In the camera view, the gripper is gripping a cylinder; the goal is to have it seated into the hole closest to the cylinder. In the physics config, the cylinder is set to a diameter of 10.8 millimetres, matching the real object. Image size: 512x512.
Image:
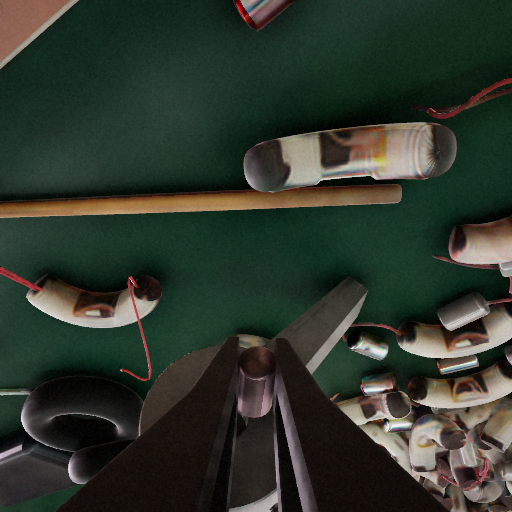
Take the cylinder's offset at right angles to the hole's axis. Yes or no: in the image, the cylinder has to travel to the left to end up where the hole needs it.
Yes
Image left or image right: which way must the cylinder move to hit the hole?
Image left
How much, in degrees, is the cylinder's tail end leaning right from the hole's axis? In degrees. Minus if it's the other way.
0
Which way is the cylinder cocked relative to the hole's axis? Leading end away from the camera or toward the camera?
toward
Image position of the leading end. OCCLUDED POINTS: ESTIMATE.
[253, 402]
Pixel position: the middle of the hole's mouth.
[224, 416]
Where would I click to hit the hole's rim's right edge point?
[248, 418]
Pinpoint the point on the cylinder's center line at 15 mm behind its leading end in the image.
[257, 369]
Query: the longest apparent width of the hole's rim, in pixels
50 px
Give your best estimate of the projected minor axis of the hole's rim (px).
48 px
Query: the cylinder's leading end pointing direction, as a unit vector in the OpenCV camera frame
[-0.08, 0.81, 0.58]
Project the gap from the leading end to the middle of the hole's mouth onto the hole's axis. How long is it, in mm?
12.7 mm
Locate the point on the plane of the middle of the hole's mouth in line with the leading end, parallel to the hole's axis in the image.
[250, 419]
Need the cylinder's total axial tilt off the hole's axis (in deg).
10 degrees
